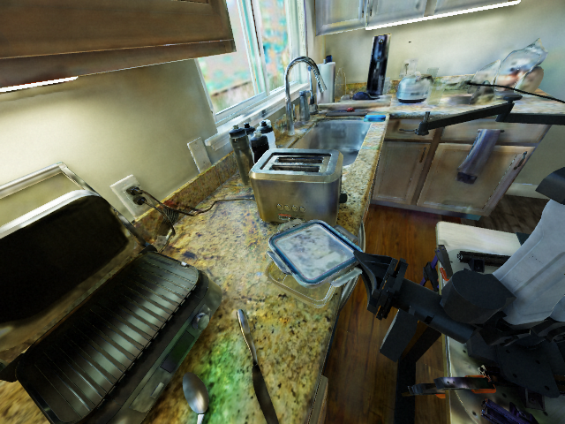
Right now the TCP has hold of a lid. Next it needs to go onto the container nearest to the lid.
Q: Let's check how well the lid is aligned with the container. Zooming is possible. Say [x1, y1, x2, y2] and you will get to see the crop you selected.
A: [230, 150, 420, 340]
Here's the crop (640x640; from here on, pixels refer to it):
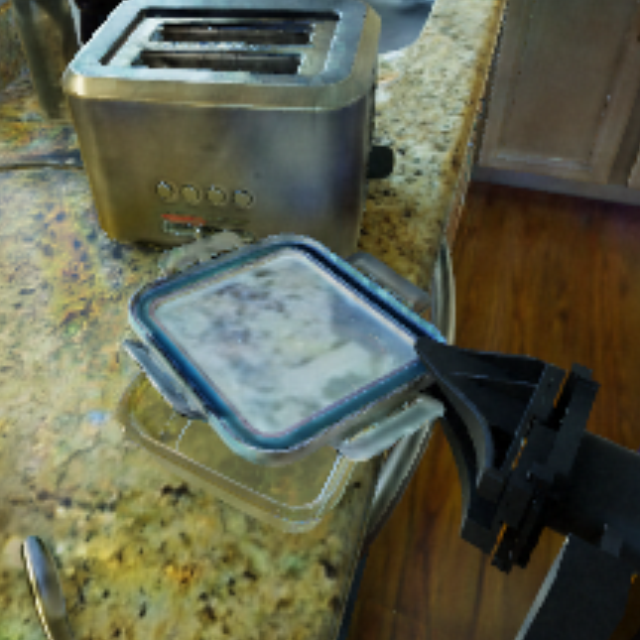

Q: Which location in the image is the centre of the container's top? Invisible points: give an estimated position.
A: (258, 379)

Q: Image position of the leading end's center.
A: (280, 335)

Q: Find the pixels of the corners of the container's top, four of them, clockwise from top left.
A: (212, 271), (411, 338), (325, 537), (99, 423)

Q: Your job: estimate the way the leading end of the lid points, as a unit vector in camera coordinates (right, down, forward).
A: [0.01, 0.84, 0.54]

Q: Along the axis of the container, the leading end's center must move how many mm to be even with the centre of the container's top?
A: Hard to tell at this size: about 1 to 51 mm. A closer look would help.

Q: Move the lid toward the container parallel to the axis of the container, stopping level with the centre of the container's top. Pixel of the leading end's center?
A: (281, 356)

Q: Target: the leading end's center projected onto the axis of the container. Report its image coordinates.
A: (256, 358)

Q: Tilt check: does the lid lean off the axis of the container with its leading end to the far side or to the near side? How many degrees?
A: near side, 8 deg

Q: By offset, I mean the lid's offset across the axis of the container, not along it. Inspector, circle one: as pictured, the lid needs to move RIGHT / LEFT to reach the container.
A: Left

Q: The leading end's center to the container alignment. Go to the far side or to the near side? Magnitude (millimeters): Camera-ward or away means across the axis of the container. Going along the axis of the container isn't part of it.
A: Unclear from this view: probably between 24.0 mm to the near side and 13.0 mm to the near side. I'd look again from closer, or from another side.

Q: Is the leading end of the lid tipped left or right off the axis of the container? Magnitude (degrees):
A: left, 7 deg

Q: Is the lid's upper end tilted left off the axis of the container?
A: no
